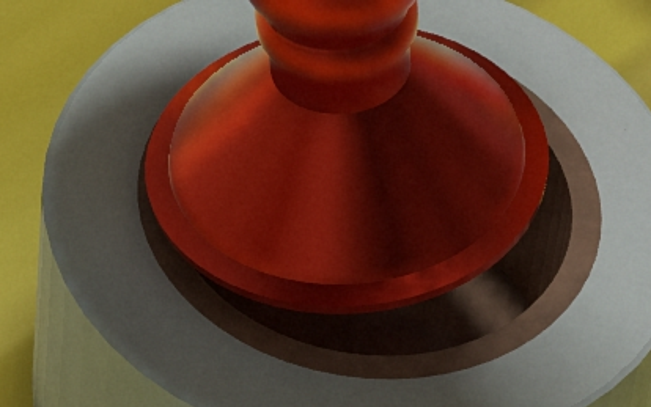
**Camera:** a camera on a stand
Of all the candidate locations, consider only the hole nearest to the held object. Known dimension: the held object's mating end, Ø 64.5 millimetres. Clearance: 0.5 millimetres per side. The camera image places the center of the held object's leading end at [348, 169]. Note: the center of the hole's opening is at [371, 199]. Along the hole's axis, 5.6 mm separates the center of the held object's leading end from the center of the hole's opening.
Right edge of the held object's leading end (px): [548, 176]
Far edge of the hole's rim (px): [389, 54]
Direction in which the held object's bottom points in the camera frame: [-0.02, 0.66, 0.75]
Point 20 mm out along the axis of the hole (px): [382, 116]
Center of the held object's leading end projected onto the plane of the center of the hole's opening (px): [345, 192]
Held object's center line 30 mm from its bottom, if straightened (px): [364, 40]
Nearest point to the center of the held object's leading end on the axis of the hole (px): [374, 176]
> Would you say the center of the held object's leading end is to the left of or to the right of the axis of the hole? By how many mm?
Left, 4 mm
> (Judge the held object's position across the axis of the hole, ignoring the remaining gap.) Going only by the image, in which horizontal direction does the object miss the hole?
Leftward
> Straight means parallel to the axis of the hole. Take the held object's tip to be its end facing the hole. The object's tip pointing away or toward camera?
toward
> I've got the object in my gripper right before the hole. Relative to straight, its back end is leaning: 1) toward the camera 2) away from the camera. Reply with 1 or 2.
2
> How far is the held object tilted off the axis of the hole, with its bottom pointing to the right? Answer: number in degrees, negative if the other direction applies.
8
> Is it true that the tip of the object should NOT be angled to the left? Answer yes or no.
no
